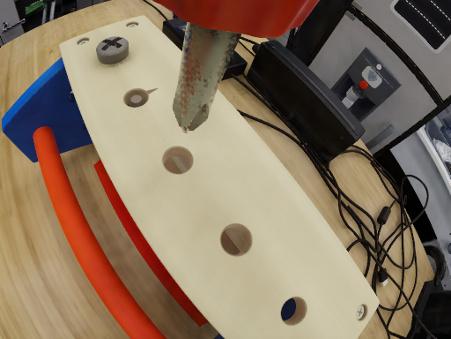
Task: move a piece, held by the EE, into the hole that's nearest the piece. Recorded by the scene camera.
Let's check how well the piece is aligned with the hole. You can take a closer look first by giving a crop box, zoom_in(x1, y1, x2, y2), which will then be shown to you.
zoom_in(80, 30, 240, 190)
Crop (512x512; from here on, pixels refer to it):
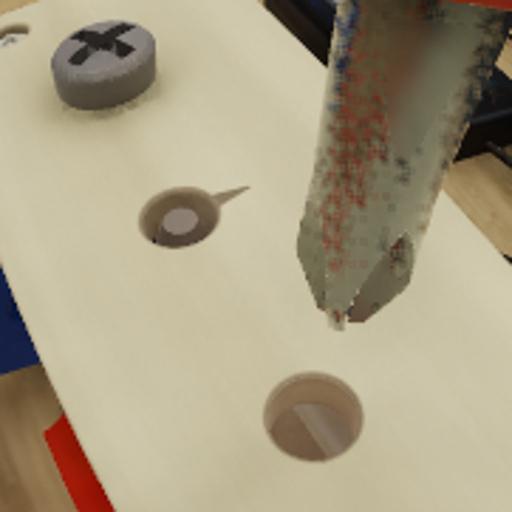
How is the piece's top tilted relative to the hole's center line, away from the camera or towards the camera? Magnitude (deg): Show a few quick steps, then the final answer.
If it were straight, the piece would be seen about 35° from end-on
It's seen about 26° from end-on
Its top leans 35 - 26 = 9° towards the camera, so its bottom points away from the camera
Final answer: towards, 9 deg
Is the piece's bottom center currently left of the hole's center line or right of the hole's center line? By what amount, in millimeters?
right, 1.7 mm
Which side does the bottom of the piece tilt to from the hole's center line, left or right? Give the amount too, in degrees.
left, 2 deg
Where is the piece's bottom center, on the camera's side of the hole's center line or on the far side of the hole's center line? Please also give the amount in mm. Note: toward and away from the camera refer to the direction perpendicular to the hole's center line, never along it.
far side, 3.2 mm
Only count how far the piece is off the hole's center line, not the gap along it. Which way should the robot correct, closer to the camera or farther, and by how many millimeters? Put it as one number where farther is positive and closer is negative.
-3.2 mm
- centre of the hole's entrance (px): [313, 415]
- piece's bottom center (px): [342, 312]
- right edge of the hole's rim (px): [359, 420]
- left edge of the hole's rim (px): [267, 409]
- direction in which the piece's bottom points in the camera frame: [-0.27, 0.25, 0.93]
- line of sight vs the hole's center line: 27 deg
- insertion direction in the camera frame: [-0.24, 0.40, 0.88]
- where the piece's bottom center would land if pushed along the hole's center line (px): [329, 395]
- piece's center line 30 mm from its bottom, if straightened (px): [383, 89]
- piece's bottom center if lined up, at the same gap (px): [322, 334]
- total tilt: 9 deg
